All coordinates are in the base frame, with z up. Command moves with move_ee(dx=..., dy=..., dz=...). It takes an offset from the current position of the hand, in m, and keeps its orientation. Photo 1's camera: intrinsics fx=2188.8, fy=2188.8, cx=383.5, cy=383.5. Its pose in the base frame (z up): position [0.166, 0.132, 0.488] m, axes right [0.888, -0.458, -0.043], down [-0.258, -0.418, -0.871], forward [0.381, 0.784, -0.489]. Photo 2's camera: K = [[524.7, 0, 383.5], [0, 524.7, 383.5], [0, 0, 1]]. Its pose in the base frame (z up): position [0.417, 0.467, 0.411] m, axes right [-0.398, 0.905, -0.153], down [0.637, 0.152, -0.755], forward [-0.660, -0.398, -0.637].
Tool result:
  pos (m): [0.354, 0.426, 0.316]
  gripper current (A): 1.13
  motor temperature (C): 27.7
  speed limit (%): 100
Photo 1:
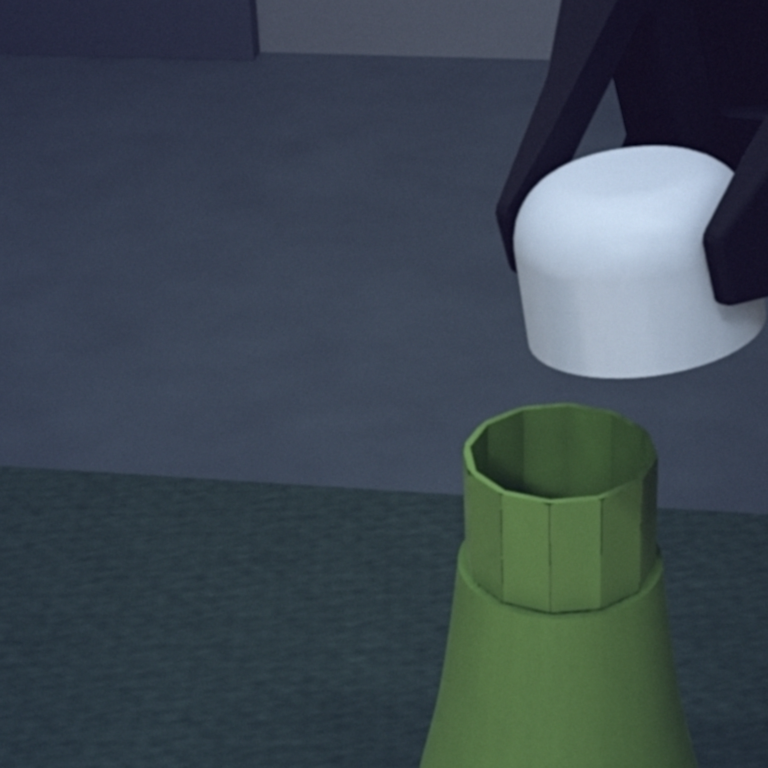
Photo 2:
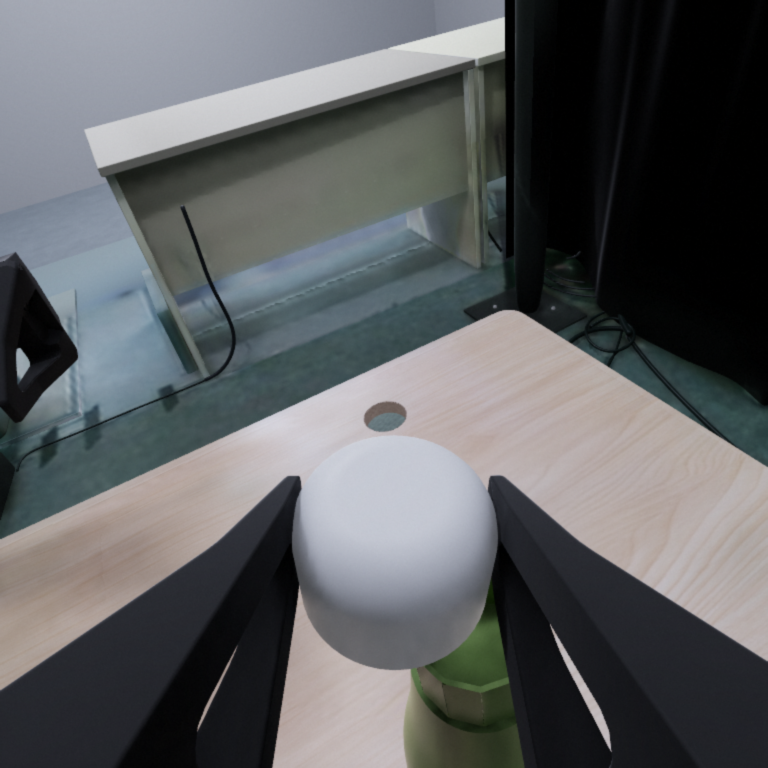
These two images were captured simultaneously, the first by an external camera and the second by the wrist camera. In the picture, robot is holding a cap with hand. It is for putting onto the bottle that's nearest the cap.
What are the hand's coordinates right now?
[0.354, 0.426, 0.316]
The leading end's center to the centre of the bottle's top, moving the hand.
move_ee(dx=-0.010, dy=0.014, dz=-0.031)
